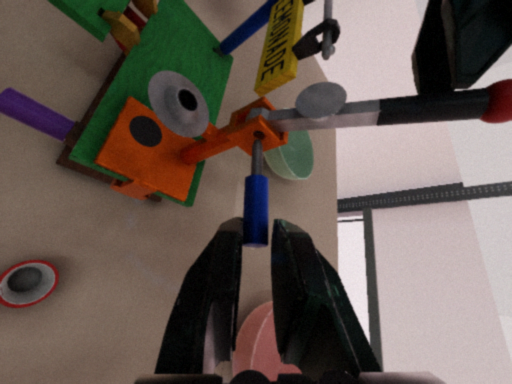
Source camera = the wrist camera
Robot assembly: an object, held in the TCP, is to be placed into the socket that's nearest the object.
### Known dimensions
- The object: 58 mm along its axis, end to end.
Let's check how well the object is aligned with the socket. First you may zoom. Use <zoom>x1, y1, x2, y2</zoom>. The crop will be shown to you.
<zoom>220, 110, 320, 210</zoom>
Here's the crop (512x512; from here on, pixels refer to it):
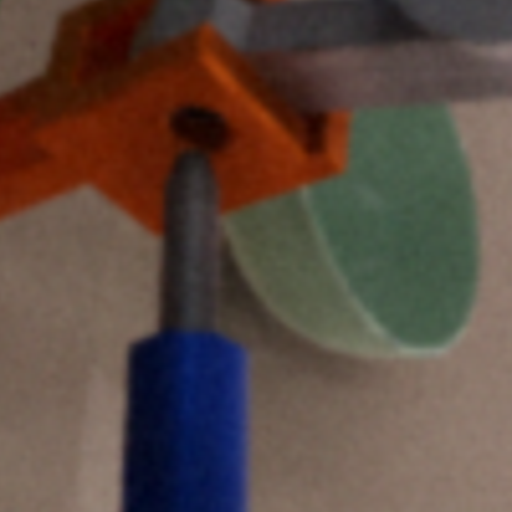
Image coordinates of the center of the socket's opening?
(197, 130)
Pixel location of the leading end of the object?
(192, 157)
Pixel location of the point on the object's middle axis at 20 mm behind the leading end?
(188, 318)
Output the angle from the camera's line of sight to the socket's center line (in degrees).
52
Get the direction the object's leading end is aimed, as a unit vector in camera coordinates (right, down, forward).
[0.02, -0.92, 0.38]
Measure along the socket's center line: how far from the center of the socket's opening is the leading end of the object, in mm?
2.3 mm
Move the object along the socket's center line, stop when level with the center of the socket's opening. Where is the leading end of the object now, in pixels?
(195, 140)
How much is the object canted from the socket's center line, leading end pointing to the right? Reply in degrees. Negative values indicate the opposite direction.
-8
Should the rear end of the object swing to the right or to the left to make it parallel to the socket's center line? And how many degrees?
8° left
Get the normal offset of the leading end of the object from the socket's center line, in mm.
1.9
